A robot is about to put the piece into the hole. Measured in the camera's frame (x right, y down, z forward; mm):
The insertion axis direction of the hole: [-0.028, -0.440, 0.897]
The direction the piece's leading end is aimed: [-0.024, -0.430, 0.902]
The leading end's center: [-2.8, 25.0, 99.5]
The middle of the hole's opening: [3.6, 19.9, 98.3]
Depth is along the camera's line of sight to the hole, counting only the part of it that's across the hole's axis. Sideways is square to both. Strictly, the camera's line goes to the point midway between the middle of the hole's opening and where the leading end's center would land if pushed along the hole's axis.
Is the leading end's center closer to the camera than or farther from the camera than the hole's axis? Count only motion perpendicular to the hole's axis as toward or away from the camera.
farther

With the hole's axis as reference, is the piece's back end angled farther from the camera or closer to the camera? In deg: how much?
closer, 0.7°

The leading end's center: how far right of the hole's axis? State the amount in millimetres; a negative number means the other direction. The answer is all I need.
-6.6
